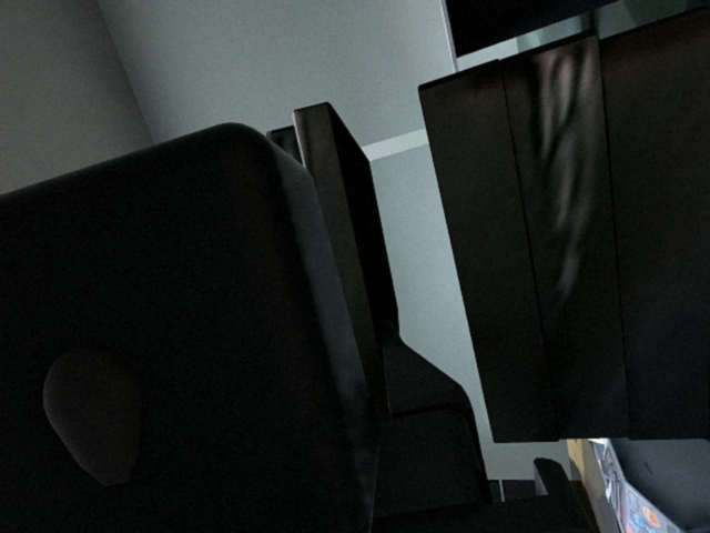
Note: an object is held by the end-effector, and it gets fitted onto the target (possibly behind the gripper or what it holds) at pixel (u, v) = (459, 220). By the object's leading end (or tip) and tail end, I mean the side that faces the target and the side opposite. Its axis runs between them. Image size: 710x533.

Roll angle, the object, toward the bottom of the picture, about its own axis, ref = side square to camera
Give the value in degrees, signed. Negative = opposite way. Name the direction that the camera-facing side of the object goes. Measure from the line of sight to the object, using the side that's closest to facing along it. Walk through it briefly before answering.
Across its leading end, its midline runs from [358, 143] to [401, 360]
Square to the camera, that would run from [360, 147] to [401, 366]
So it's rolled about 9° toward the bottom of the picture
Final answer: 9
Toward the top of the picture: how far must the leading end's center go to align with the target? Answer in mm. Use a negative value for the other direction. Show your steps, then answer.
Leading end at [381, 257], target at [459, 220]
Gap along the axis ≈ 55.9 mm
Pushed straight on, it lands at [462, 241]
Its miss has a component of 20.7 px toward the bottom of the picture
Scale that way ≈ 1.48 px/mm
Offset = 20.7 / 1.48 = 14.0 mm
Final answer: 14.0
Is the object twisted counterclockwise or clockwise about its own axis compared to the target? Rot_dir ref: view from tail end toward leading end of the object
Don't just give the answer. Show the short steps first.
Across its leading end, its midline runs from [358, 143] to [401, 360]
Matched to the target, that would run from [357, 142] to [401, 354]
So it's rolled about 7° counterclockwise
Final answer: counterclockwise
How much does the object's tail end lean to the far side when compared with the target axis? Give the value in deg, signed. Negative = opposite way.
-11
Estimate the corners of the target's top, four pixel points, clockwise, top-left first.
[415, 83], [443, 110], [474, 265], [495, 450]
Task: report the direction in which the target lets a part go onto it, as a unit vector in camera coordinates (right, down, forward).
[0.93, -0.18, -0.32]
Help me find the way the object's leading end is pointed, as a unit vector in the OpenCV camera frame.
[0.97, -0.18, -0.13]
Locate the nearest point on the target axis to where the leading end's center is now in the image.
[383, 237]
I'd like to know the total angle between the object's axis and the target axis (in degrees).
11 deg
